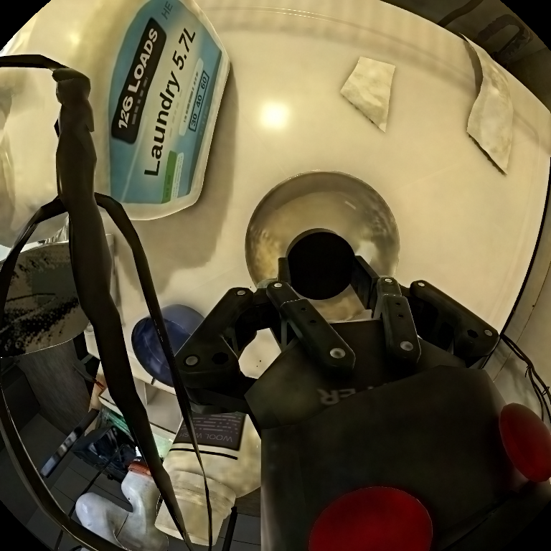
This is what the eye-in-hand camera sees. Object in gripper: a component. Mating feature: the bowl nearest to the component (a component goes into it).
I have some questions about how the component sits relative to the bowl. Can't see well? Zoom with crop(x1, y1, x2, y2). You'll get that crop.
crop(150, 80, 470, 400)
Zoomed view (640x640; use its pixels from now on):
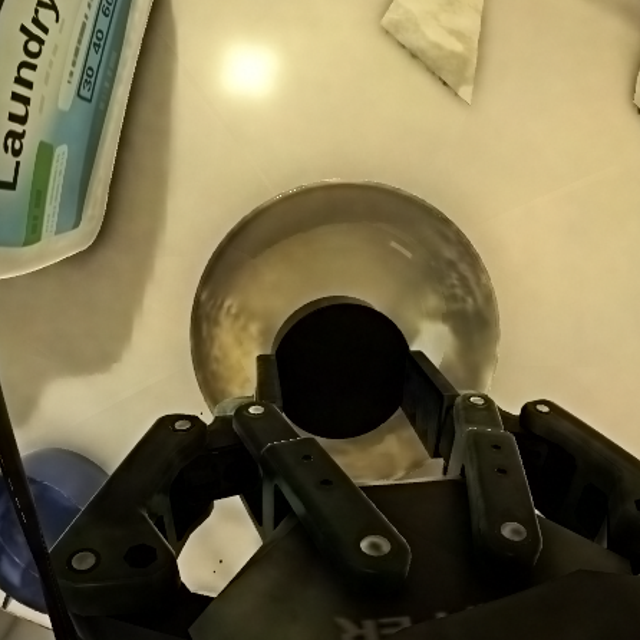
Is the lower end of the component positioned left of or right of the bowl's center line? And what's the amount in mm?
Left, 8.5 mm
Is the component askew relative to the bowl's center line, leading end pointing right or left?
Left
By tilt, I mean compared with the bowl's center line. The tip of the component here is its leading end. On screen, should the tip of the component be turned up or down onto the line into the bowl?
down
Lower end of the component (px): (336, 361)
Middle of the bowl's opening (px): (350, 343)
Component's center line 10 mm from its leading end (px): (341, 370)
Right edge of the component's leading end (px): (400, 361)
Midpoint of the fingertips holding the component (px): (339, 375)
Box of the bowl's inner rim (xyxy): [196, 185, 496, 482]
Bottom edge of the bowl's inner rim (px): (341, 483)
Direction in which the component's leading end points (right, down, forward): [-0.01, -0.36, 0.93]
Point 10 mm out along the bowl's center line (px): (352, 348)
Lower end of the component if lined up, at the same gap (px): (359, 361)
